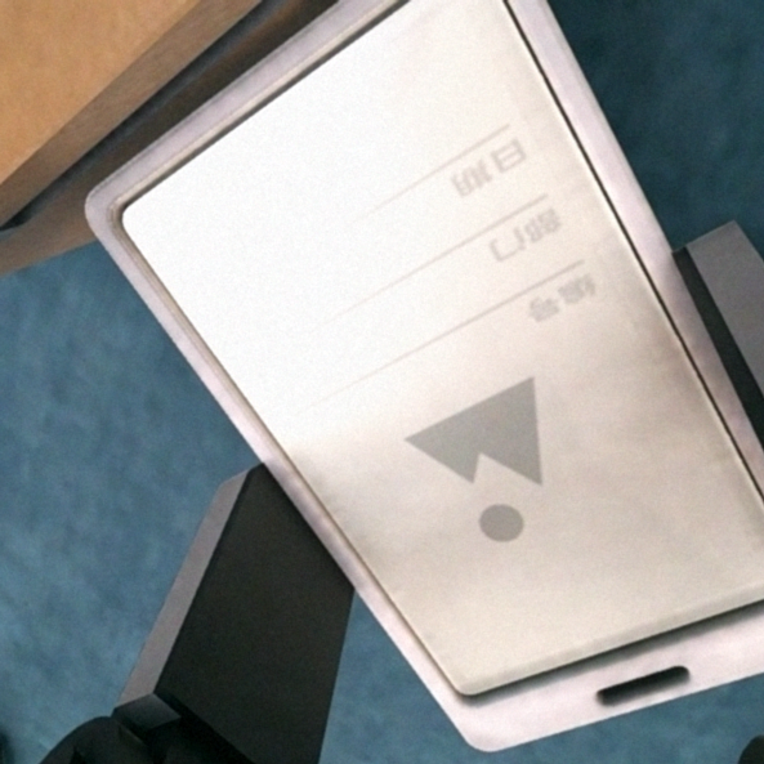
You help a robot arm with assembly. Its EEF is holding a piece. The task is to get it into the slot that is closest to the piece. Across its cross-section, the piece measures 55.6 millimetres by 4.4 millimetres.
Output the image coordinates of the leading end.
(260,64)
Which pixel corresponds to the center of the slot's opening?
(154,104)
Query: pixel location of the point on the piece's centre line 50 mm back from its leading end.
(496,443)
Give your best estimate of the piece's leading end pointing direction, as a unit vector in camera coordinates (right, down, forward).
[-0.53, -0.81, -0.28]
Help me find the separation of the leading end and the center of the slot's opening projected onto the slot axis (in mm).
2 mm
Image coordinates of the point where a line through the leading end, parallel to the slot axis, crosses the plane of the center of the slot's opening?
(247,44)
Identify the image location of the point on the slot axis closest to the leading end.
(167,123)
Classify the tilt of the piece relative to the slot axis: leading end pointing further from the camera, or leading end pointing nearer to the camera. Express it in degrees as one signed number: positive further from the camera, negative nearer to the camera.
-3
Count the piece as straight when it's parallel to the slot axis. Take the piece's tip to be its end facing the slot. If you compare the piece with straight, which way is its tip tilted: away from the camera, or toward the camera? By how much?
Toward the camera, 3 degrees
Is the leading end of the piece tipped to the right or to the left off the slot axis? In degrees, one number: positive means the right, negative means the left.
-1
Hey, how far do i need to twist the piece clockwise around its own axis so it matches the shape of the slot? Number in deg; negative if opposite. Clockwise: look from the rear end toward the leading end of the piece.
-8
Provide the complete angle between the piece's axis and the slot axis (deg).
3 degrees
